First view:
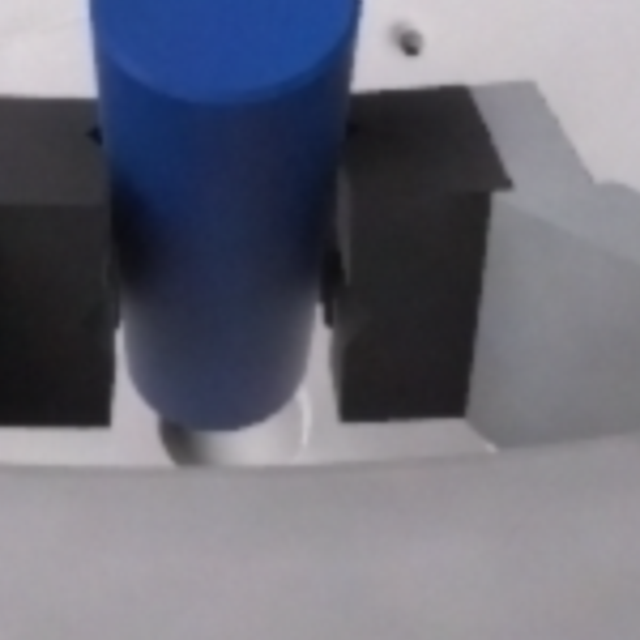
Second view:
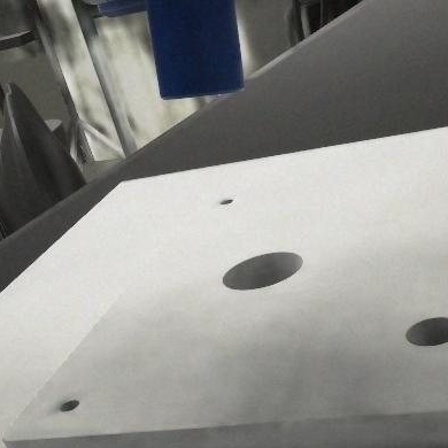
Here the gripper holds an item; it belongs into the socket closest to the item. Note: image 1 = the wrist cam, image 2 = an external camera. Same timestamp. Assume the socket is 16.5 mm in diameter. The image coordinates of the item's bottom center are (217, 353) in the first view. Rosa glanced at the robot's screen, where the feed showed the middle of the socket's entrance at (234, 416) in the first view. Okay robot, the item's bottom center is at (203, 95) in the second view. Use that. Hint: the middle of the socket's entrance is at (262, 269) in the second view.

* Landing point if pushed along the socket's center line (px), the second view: (254, 269)
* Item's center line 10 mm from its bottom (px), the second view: (195, 37)
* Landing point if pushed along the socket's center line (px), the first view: (212, 415)
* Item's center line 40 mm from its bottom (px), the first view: (223, 83)

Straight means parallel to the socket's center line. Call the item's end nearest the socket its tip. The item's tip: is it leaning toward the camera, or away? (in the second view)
toward

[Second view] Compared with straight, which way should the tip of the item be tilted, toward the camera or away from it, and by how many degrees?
Away from the camera, 9.7°
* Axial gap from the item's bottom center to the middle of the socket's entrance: 35 mm

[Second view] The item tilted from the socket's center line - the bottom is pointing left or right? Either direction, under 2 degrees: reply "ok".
Left

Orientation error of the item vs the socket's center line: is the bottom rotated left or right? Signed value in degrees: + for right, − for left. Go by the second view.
-8.7
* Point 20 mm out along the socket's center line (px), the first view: (239, 385)
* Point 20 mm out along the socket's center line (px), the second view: (235, 175)
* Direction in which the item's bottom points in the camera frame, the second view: [0.10, 0.94, 0.33]
